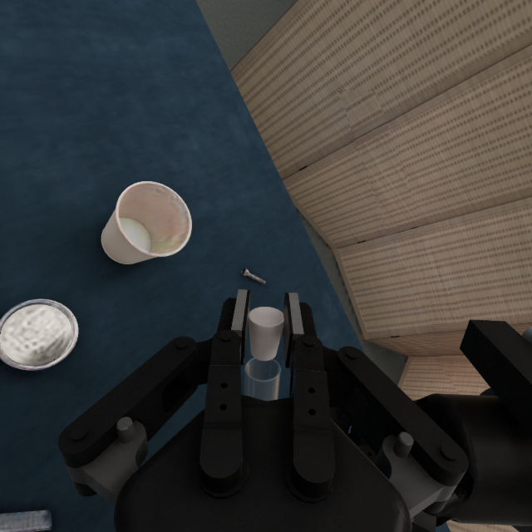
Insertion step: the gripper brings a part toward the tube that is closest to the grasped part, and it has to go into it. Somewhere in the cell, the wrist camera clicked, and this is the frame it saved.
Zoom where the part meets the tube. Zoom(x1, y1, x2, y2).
zoom(200, 260, 320, 380)
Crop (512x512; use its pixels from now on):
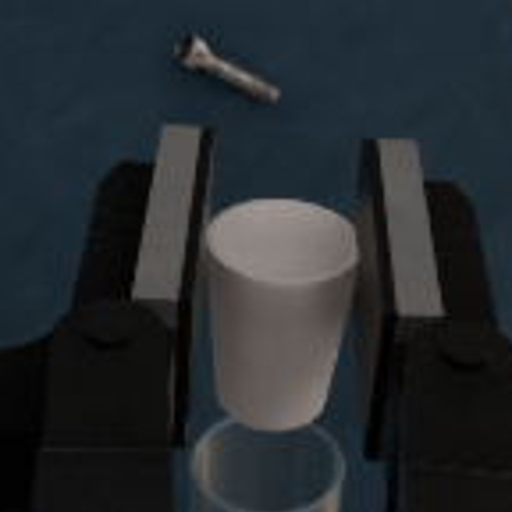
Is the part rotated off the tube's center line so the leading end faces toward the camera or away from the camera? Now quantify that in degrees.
1° toward
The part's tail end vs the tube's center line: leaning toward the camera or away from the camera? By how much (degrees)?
1° away
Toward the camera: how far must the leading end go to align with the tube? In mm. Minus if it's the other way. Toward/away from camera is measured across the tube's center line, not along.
7
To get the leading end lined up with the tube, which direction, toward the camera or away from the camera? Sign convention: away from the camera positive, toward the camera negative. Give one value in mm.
-7
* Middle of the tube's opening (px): (267, 460)
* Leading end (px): (270, 398)
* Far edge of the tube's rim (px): (270, 414)
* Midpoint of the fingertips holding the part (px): (283, 221)
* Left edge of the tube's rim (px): (198, 455)
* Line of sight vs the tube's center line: 48°
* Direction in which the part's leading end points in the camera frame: [-0.07, 0.91, 0.41]
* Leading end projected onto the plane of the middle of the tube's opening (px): (268, 427)
